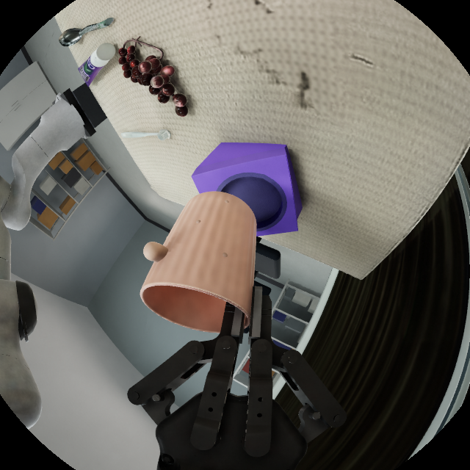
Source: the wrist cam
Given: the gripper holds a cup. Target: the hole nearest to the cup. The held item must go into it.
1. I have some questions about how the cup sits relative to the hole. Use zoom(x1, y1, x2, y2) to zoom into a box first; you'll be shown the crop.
zoom(140, 130, 380, 370)
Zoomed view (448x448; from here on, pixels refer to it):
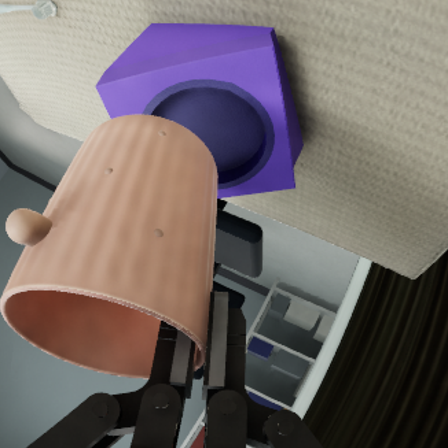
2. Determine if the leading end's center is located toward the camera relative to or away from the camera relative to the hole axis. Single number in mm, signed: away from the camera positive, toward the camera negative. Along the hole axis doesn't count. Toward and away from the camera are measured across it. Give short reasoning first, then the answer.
Leading end at [147, 172], hole at [205, 140]
Gap along the axis ≈ 52.4 mm
Pushed straight in, it lands at [162, 119]
Its miss has a component of 12.8 px toward the camera
Scale that way ≈ 1.25 px/mm
Offset = 12.8 / 1.25 = 10.2 mm
=> -10.2
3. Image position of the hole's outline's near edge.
[218, 87]
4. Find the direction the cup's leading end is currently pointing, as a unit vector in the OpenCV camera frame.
[0.13, -0.69, 0.71]
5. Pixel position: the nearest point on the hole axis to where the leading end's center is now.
[199, 195]
